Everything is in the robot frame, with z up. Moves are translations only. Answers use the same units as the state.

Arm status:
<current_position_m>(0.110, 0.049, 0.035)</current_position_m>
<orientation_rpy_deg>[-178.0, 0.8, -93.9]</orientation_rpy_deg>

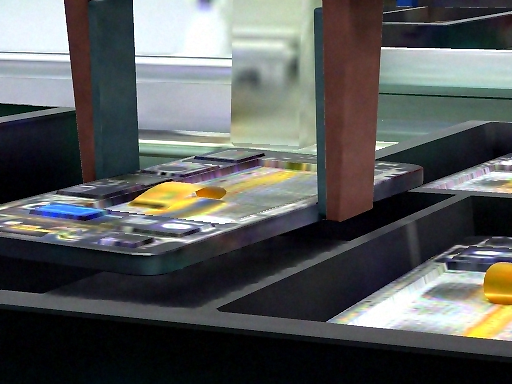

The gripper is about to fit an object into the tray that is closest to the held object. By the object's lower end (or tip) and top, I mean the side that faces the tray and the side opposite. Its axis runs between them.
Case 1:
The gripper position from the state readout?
(0.110, 0.049, 0.035)

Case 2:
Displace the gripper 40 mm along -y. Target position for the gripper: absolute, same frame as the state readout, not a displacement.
(0.110, 0.009, 0.035)
